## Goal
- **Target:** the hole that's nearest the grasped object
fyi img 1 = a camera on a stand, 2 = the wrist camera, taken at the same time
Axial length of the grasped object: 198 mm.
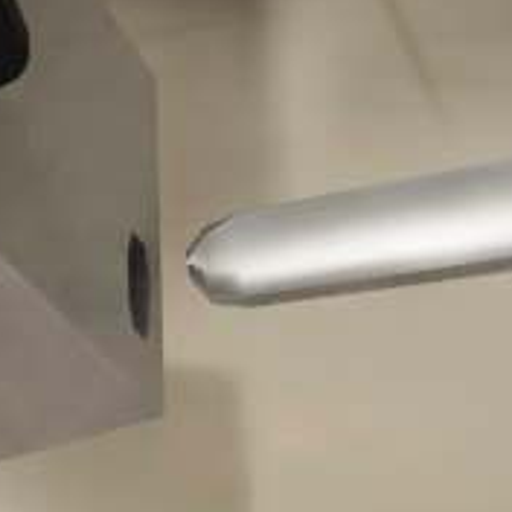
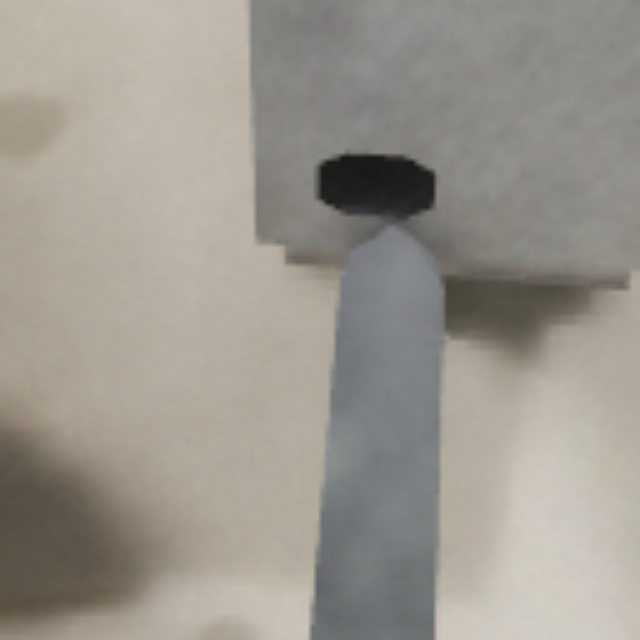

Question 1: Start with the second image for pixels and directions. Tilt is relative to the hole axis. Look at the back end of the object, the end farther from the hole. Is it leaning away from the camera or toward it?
Away
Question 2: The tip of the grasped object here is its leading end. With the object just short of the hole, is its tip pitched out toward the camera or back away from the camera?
Out toward the camera
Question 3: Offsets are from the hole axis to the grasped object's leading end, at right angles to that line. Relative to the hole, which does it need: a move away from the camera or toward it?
toward
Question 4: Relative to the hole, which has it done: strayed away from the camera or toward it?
away
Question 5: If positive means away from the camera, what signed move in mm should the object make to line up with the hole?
-2.5 mm
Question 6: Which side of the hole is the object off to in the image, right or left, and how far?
Right, 2.3 mm
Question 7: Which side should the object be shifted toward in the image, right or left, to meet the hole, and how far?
Left, 2.3 mm
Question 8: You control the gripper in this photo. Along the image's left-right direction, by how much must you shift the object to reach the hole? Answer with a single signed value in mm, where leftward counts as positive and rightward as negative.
+2.3 mm
